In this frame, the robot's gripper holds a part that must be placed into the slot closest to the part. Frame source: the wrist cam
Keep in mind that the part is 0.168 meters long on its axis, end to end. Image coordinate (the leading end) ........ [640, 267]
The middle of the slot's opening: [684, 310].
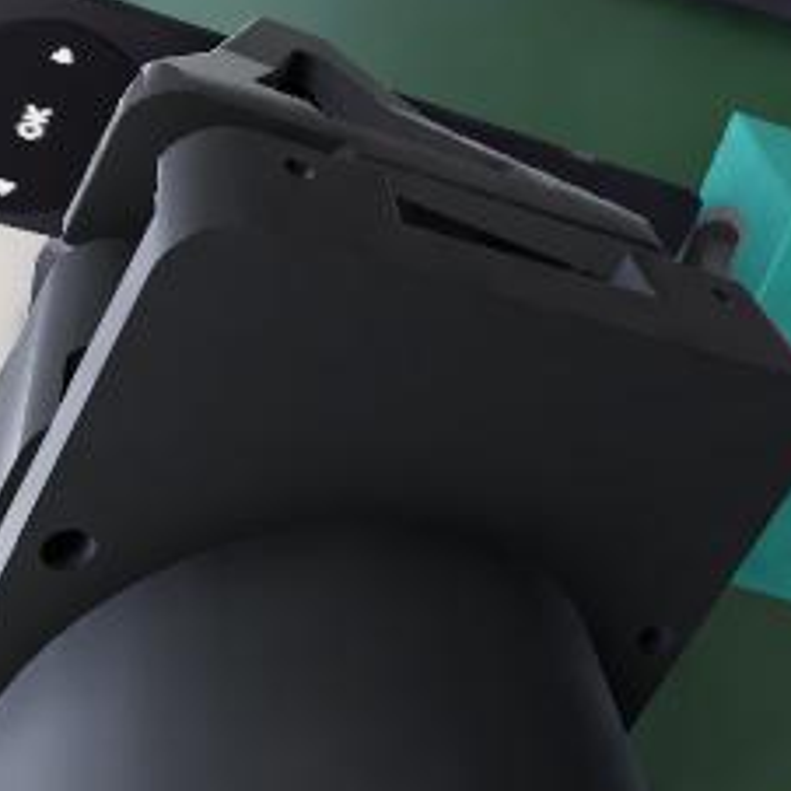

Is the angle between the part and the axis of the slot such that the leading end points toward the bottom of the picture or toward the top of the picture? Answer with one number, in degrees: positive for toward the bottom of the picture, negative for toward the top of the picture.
-1
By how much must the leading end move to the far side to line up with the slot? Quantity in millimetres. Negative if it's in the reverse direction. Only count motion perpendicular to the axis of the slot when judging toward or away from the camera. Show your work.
Leading end at [640, 267], slot at [684, 310]
Gap along the axis ≈ 9.3 mm
Pushed straight in, it lands at [681, 279]
Its miss has a component of 9.0 px to the far side
Scale that way ≈ 2.04 px/mm
Offset = 9.0 / 2.04 = 4.4 mm
So: -4.4
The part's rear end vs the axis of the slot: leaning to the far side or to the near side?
near side
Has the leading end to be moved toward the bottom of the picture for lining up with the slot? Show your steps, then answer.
Leading end at [640, 267], slot at [684, 310]
Gap along the axis ≈ 9.3 mm
Pushed straight in, it lands at [681, 279]
Its miss has a component of 29.0 px toward the top of the picture
Scale that way ≈ 5.1 px/mm
Offset = 29.0 / 5.1 = 5.7 mm
So: yes
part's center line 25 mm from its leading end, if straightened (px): [528, 233]
